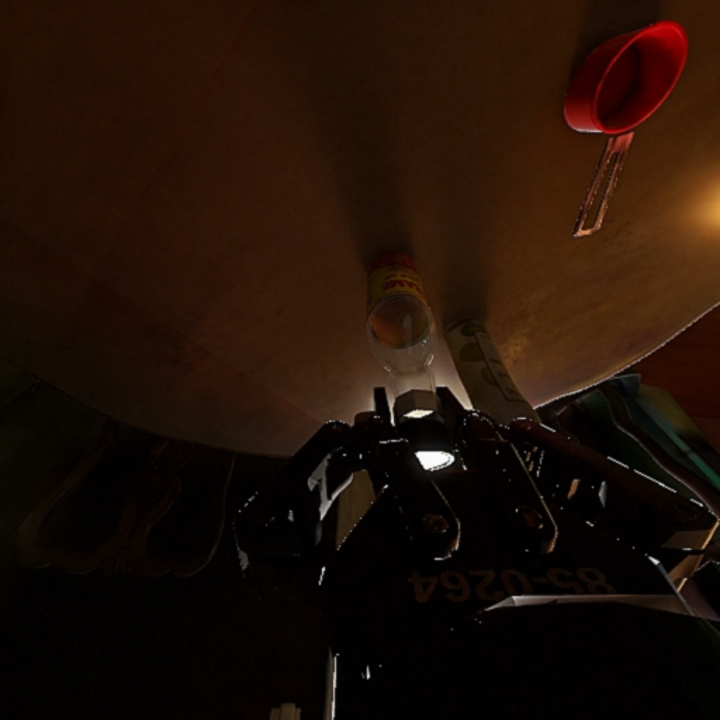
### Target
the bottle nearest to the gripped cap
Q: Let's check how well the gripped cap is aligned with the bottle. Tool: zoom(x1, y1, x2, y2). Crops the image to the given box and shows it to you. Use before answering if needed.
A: zoom(370, 340, 520, 490)
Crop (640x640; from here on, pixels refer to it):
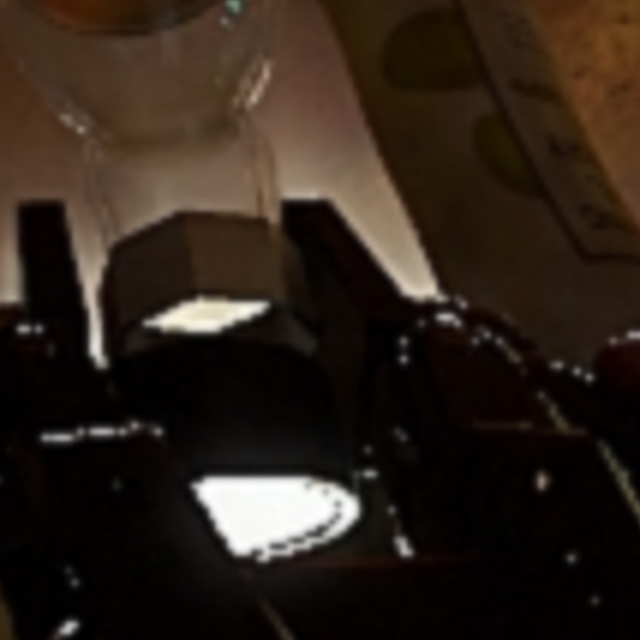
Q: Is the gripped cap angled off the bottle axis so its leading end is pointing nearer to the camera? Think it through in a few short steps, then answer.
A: If it were straight, the gripped cap would be seen about 59° from end-on
It's seen about 68° from end-on
Its rear end leans 68 - 59 = 9° further from the camera, so its leading end points nearer to the camera
So: Yes
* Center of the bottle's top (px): (215, 358)
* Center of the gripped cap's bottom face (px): (193, 394)
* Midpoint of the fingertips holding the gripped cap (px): (163, 262)
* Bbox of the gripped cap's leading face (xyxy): [62, 333, 327, 444]
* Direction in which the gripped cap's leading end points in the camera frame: [-0.03, -0.78, 0.63]
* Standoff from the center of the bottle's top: 4.8 mm
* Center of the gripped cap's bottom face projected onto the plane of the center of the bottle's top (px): (188, 363)
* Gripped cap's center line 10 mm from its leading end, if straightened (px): (205, 464)
